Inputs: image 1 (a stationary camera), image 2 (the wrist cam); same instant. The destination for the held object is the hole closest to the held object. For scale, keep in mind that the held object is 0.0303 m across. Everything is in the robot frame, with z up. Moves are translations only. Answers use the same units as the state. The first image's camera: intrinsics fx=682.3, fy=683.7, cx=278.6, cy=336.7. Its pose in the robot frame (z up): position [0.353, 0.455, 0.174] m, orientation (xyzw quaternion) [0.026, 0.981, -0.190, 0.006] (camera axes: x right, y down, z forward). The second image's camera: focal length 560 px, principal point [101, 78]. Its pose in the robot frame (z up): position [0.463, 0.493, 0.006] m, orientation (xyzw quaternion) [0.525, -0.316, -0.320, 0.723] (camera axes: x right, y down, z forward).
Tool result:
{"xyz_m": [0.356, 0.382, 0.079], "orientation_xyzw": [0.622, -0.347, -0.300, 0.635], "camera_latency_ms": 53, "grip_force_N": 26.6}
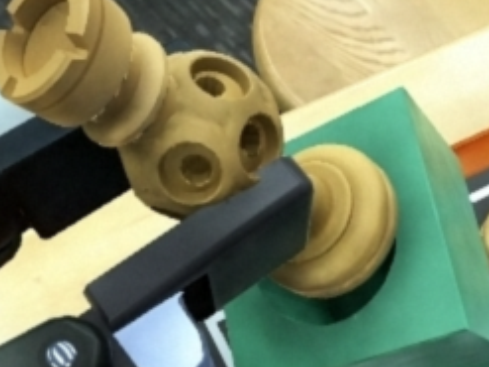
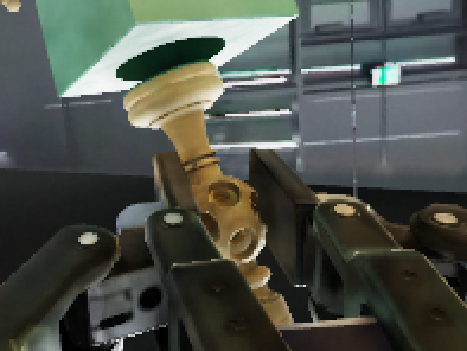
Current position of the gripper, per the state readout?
[0.356, 0.382, 0.079]
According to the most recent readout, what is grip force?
26.6 N
